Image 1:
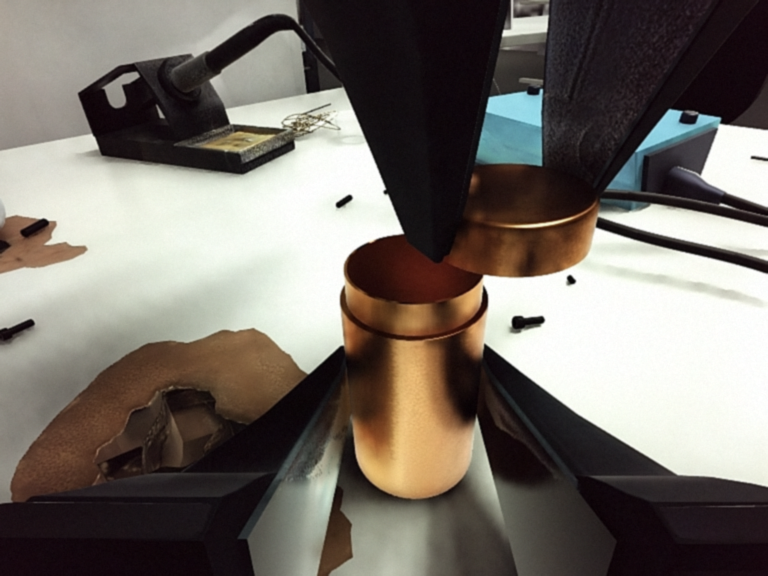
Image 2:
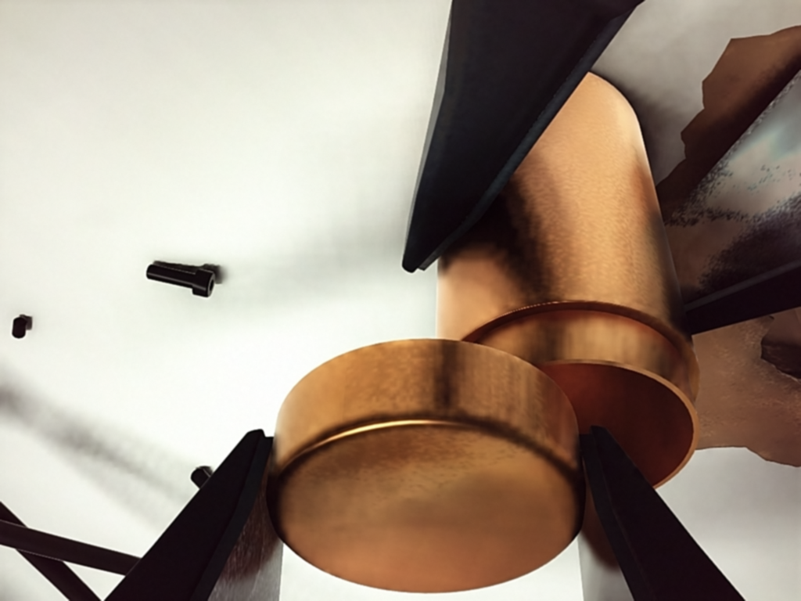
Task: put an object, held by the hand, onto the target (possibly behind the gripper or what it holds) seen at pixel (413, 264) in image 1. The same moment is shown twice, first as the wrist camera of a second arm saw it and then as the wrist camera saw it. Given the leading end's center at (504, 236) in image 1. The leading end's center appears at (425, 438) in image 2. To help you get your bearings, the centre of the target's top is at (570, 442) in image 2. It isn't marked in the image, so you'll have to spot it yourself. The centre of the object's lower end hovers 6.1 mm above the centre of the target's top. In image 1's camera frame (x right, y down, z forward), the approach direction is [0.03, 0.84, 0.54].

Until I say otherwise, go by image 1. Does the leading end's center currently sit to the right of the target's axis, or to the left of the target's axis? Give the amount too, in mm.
18.9 mm right

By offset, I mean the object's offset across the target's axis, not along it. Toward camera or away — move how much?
3.3 mm toward the camera.

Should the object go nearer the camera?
Yes

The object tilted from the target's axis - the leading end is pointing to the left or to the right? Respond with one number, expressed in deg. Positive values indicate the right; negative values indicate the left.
1.3

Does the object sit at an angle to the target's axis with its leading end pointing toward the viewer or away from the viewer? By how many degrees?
0.7 deg away

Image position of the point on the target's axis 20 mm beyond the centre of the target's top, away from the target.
(413, 174)

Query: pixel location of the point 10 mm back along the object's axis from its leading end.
(509, 190)

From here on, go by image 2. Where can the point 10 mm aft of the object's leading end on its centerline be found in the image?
(425, 517)

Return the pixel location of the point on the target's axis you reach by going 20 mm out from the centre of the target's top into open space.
(586, 596)

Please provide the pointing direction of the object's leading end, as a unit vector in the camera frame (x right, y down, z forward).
[0.02, -0.70, 0.71]

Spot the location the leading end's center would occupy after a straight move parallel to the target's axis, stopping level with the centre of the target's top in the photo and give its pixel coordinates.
(427, 396)

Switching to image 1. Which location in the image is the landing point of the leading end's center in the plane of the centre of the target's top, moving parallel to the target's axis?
(501, 261)

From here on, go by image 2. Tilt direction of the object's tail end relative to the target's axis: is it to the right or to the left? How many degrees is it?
1.5 deg right

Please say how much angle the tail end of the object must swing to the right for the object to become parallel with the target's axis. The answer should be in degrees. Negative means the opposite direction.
-1.5

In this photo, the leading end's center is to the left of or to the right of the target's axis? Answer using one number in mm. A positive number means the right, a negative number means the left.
-16.6

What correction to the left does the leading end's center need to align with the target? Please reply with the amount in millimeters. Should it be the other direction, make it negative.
-16.6

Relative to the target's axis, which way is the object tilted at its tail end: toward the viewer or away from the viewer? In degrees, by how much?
0.3 deg away
